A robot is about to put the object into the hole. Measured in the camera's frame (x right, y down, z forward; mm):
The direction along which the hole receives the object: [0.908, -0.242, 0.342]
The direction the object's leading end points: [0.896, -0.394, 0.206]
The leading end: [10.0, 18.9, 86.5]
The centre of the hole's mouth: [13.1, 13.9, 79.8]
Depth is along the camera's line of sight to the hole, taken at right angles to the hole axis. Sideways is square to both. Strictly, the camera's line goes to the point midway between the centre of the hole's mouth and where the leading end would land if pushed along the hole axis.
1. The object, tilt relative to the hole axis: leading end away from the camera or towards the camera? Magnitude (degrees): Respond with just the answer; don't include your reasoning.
Towards, 9.8°
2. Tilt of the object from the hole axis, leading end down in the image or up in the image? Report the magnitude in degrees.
Up, 6.5°
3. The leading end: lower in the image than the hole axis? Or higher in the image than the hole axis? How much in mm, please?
Lower, 2.0 mm
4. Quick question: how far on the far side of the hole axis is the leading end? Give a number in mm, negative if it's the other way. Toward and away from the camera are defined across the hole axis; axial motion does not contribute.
8.5
